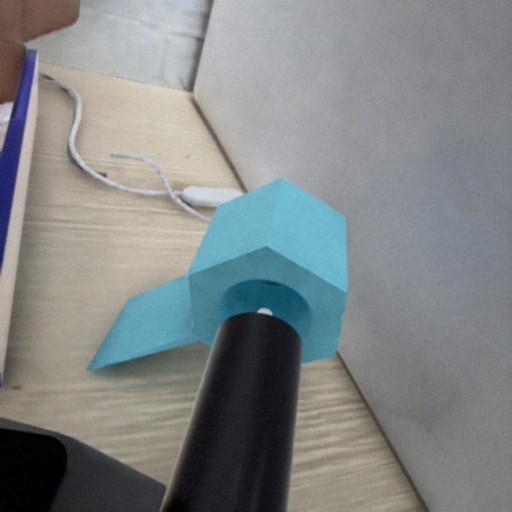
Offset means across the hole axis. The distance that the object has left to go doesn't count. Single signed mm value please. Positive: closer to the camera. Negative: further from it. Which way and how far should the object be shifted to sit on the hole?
-2.5
